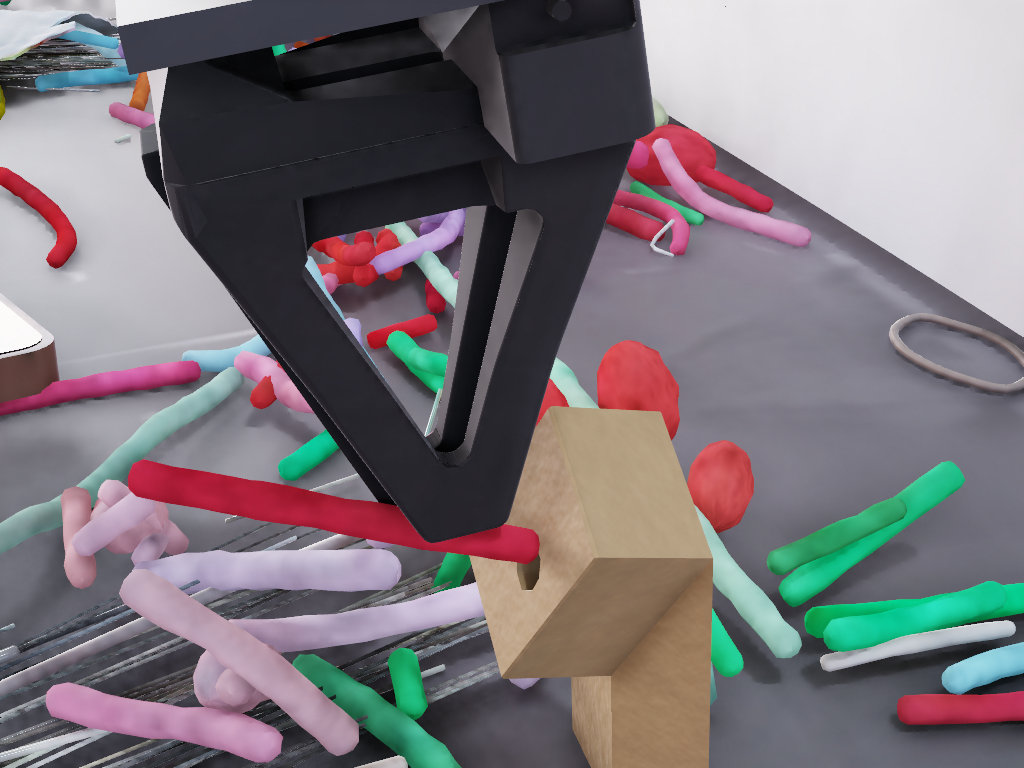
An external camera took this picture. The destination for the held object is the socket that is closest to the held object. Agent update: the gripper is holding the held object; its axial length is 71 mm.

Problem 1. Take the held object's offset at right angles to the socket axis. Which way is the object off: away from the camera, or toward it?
toward
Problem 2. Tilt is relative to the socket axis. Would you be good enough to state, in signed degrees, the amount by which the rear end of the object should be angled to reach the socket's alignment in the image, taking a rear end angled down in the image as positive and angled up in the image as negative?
+9°
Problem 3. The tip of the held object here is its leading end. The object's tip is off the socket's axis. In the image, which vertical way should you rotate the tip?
Up
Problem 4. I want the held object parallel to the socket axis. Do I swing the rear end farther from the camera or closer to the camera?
Closer
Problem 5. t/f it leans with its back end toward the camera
false
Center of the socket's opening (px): [527, 565]
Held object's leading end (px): [536, 548]
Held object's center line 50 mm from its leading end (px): [255, 497]
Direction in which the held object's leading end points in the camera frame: [0.92, 0.20, 0.34]
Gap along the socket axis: 1.9 mm
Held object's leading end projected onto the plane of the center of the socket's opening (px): [546, 548]
